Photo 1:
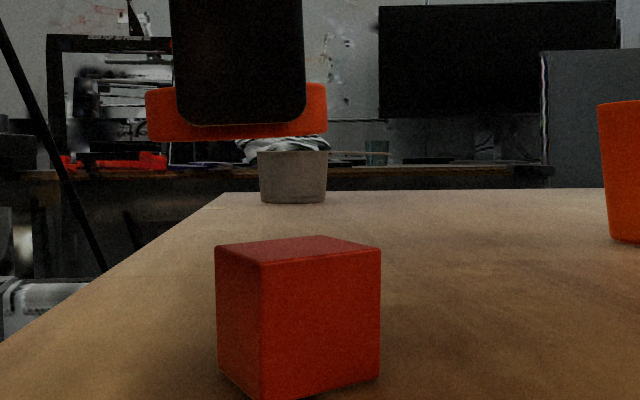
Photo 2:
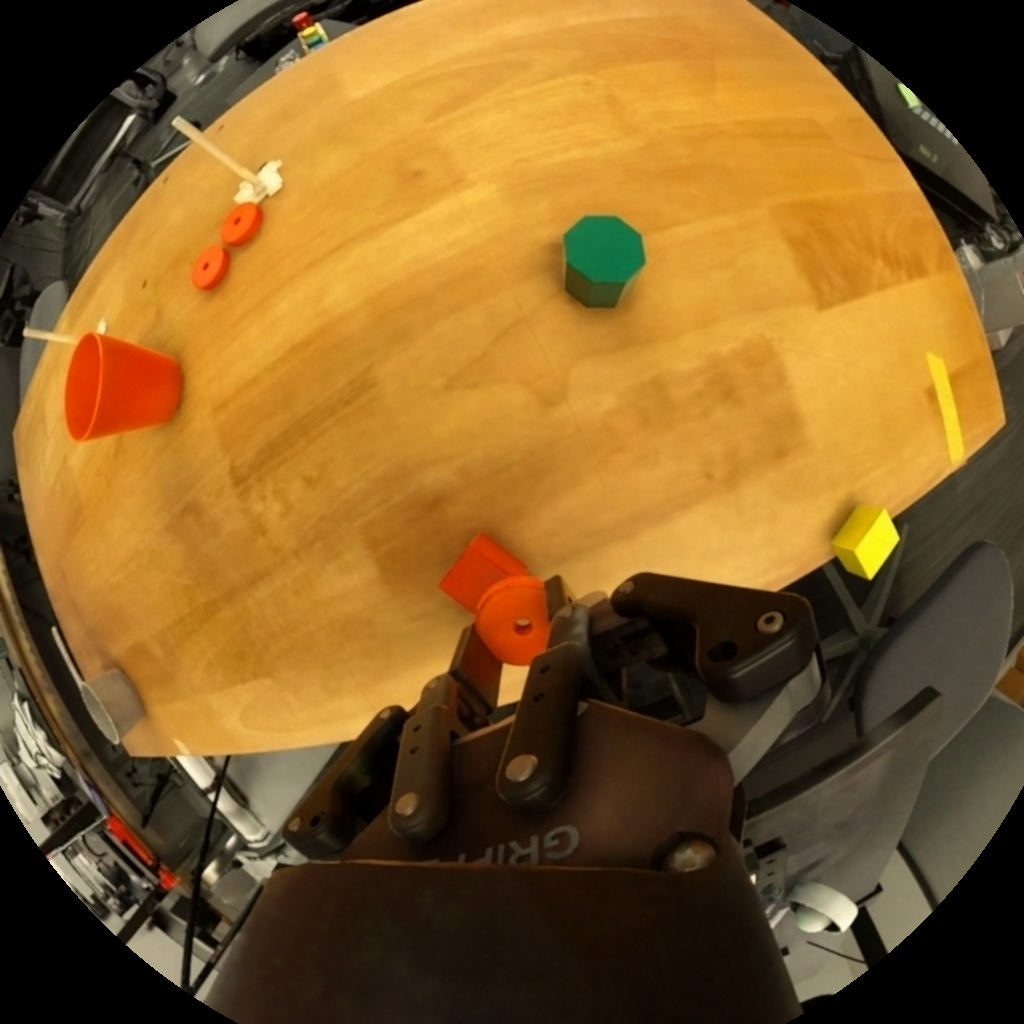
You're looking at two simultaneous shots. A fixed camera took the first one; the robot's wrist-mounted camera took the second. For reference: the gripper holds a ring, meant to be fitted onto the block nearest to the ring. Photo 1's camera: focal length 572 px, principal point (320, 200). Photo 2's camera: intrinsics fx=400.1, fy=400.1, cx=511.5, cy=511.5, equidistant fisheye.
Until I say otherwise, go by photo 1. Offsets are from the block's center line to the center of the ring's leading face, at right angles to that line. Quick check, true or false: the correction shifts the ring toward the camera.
False
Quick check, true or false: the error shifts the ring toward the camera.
True
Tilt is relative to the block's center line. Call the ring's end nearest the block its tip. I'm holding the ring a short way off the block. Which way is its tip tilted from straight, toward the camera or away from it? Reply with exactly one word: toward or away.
away
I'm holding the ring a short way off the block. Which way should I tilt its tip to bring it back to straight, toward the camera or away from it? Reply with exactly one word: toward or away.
toward
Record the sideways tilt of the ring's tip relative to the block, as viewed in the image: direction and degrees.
Right, 2.5°
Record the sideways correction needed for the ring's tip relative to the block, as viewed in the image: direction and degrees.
Left, 2.5°
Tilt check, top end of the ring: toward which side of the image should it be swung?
Right
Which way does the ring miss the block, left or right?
left
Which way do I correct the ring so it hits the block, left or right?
right
